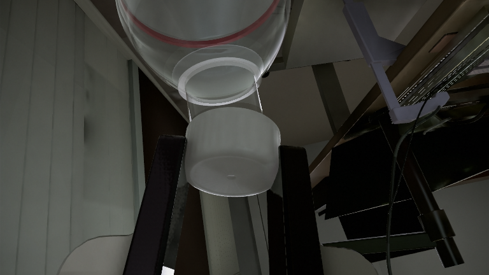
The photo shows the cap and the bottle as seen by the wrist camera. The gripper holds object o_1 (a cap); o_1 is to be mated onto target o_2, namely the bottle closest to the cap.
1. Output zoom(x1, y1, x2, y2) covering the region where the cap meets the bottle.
zoom(50, 0, 320, 270)
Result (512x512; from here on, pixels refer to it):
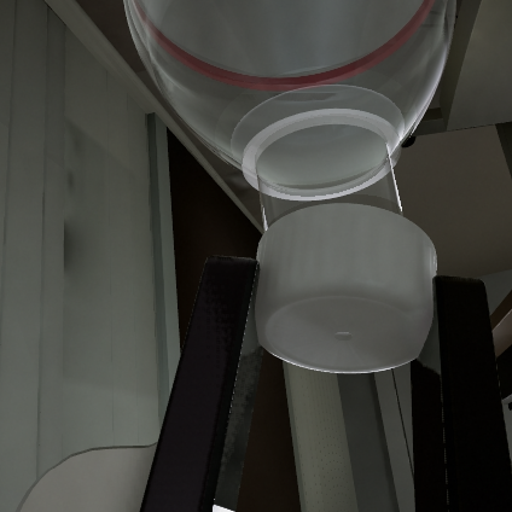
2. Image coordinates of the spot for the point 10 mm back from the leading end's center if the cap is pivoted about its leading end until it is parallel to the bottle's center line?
(358, 324)
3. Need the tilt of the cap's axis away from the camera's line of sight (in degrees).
54.6 degrees
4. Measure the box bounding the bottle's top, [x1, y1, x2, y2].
[242, 115, 402, 202]
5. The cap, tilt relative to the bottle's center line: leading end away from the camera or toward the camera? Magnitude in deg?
away, 15.2 degrees
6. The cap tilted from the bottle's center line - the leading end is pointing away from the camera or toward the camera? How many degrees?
away, 15.2 degrees
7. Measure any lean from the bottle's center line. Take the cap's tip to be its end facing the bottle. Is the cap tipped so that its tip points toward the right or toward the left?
Its tip points toward the right.
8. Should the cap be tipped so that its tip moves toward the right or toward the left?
Its tip should move toward the left.
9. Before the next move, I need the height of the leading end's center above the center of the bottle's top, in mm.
22 mm
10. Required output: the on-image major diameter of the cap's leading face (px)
179 px
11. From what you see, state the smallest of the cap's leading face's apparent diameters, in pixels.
104 px
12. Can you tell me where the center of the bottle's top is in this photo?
(323, 164)
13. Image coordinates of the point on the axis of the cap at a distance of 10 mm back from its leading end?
(344, 318)
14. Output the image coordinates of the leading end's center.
(347, 262)
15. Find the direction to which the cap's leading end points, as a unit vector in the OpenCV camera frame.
[0.02, -0.81, 0.58]
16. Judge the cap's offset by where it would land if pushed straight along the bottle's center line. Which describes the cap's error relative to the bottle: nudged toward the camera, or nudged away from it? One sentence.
It's nudged toward the camera.
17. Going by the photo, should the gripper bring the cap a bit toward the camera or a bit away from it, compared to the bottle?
A bit away from the camera, 7 mm.
